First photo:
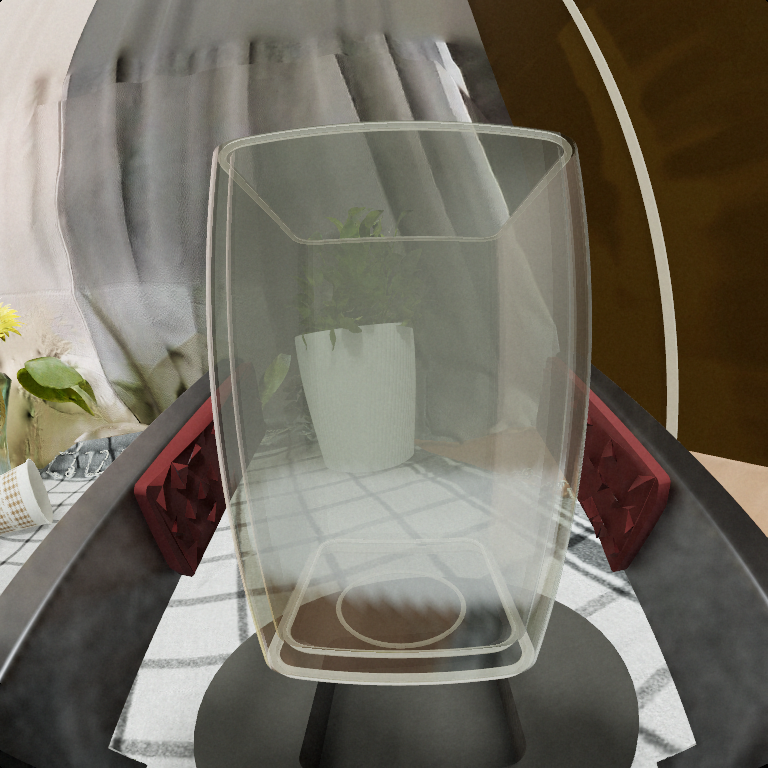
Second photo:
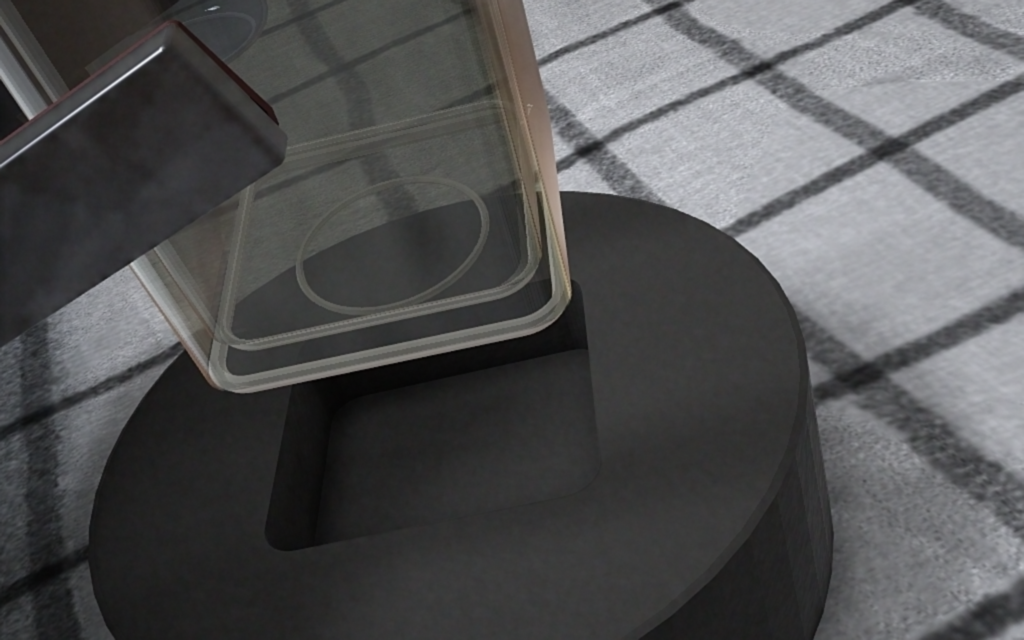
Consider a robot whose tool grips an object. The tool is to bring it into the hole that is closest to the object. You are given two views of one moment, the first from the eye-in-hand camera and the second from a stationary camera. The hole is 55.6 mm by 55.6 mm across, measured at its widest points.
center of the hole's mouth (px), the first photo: (410, 696)
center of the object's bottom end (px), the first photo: (401, 605)
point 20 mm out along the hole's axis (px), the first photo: (404, 653)
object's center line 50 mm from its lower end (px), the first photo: (400, 401)
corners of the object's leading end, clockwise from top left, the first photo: (314, 550), (487, 548), (541, 675), (259, 676)
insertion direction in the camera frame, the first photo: [0.12, 0.99, 0.10]
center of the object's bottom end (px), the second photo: (392, 244)
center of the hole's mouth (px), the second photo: (433, 402)
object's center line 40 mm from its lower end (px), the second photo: (300, 21)
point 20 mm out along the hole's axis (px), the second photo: (395, 314)
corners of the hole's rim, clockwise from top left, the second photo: (301, 335), (580, 271), (603, 488), (259, 557)
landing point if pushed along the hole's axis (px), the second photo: (455, 398)
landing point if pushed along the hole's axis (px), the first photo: (412, 685)

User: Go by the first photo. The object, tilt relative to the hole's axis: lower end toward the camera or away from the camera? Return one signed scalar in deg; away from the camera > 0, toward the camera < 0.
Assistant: -0.9

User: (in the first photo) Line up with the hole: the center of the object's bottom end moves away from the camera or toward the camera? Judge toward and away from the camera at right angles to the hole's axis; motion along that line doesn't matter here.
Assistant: toward

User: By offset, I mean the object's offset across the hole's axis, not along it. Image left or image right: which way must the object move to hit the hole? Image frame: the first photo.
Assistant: Image left

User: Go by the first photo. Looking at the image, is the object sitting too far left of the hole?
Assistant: No

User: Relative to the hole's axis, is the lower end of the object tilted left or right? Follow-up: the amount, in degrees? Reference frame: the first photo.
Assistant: left, 5.7°

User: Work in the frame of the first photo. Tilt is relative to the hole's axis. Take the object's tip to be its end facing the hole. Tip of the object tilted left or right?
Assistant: Left
